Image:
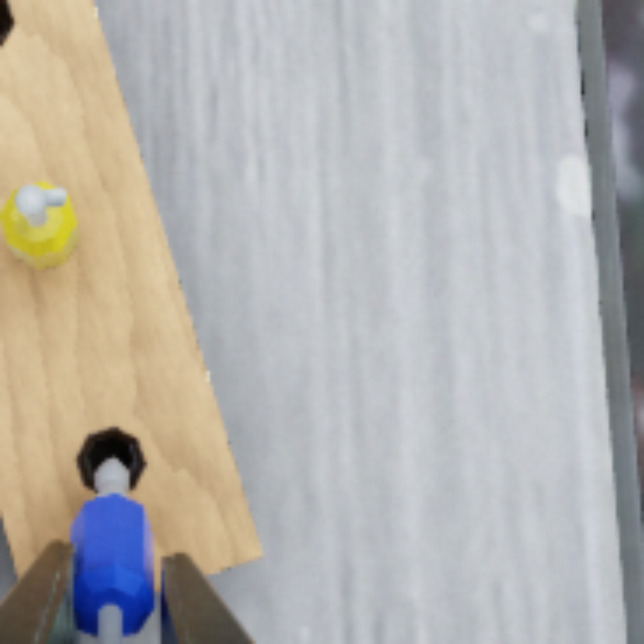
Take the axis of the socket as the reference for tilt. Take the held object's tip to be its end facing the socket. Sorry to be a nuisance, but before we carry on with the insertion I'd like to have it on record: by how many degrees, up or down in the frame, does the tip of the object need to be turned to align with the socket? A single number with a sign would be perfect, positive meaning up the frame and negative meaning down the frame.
-25°
